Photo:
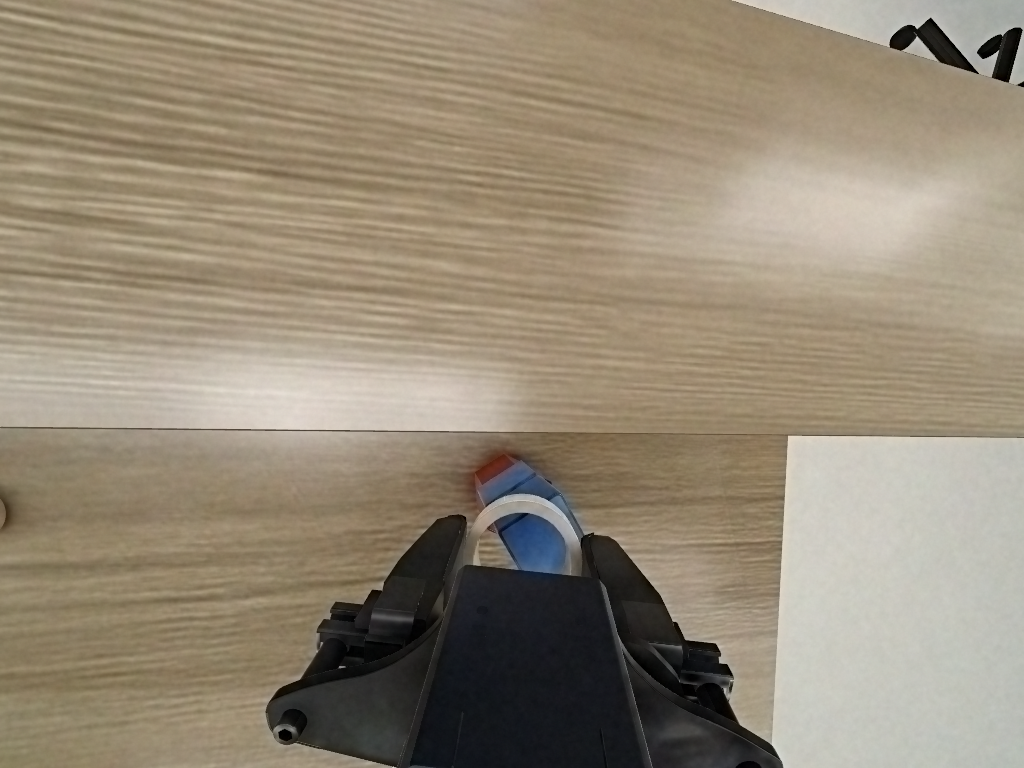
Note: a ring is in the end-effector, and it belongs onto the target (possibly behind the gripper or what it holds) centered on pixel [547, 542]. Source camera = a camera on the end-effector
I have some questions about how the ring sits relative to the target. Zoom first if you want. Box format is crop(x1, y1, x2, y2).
crop(330, 400, 620, 690)
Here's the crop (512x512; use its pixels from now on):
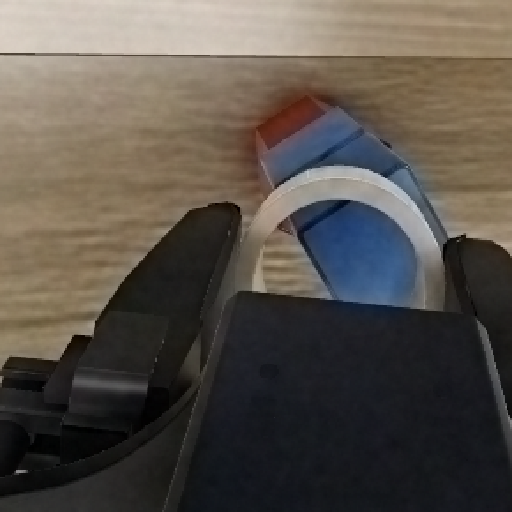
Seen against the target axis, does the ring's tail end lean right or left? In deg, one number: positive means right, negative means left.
-14
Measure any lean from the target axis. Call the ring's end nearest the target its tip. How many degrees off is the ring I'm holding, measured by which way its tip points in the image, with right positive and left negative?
14°
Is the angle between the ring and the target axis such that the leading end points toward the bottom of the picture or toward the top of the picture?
down
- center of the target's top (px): x=383, y=251
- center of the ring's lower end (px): x=339, y=264
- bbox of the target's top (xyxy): [293, 158, 468, 345]
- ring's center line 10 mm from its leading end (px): x=338, y=279
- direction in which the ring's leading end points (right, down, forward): [0.03, 0.12, 0.99]
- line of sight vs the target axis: 28°
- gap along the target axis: 6.3 mm
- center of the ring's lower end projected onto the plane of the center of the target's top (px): x=332, y=252
